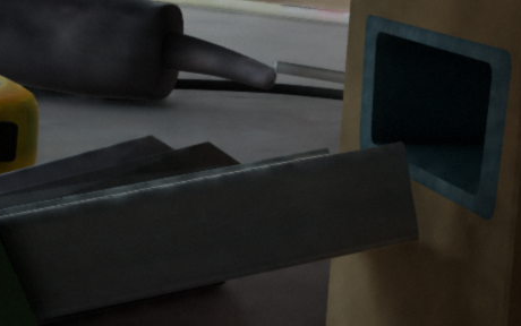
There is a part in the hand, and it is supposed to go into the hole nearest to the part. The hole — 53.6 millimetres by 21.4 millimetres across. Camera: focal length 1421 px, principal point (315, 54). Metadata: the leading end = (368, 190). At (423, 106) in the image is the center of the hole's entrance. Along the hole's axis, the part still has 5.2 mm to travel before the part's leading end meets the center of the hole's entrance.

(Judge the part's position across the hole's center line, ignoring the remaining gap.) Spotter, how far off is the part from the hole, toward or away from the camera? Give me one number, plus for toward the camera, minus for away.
-13.0 mm
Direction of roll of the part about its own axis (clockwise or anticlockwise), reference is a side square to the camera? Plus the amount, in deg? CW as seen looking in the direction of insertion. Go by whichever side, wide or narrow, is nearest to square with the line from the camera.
clockwise, 4°
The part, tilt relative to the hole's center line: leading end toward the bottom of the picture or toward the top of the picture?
up
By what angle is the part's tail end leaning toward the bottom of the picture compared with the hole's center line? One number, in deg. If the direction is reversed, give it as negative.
12
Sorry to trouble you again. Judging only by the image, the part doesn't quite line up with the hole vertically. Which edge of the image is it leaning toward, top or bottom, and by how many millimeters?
Bottom, 15.0 mm
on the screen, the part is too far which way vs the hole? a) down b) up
a
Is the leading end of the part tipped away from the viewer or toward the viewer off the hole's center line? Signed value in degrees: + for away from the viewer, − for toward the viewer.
-2
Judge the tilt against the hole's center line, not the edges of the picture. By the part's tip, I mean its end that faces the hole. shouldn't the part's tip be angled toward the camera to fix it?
no
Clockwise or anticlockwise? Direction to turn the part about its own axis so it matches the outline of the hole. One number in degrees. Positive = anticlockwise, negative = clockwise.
-12
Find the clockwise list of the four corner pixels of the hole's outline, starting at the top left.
(377, 30), (492, 63), (480, 199), (368, 141)
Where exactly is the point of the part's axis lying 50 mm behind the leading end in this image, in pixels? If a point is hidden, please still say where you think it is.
(93, 245)
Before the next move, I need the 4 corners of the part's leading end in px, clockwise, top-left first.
(323, 147), (404, 141), (422, 241), (338, 231)
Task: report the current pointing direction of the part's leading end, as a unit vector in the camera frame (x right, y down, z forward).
[0.95, -0.16, 0.28]
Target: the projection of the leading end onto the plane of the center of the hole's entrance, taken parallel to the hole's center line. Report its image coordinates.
(395, 190)
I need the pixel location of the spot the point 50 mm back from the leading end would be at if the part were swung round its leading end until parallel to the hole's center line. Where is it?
(90, 186)
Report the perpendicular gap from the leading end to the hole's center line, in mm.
19.8 mm
